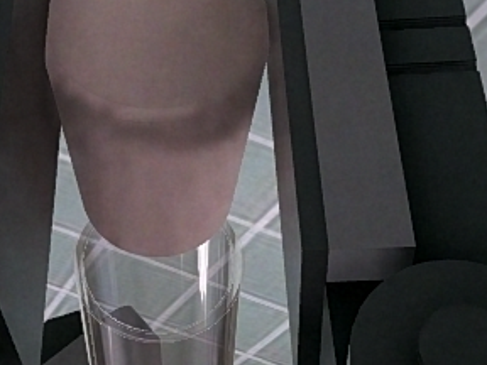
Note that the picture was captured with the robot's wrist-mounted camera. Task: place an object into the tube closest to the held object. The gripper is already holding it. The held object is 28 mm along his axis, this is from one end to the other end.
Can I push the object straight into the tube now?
Yes. It's lined up and straight, so slide it straight in.
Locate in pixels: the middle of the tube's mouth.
(157, 258)
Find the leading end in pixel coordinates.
(157, 193)
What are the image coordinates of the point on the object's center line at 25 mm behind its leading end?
(154, 40)
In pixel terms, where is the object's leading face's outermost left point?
(81, 195)
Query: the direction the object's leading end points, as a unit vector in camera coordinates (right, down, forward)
[0.05, 0.63, 0.78]
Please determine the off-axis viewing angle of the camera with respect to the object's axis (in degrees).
31°
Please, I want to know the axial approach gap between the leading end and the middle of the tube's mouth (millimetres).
14.2 mm
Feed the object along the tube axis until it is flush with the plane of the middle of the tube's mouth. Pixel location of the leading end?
(159, 257)
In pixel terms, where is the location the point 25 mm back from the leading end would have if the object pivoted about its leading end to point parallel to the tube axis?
(151, 44)
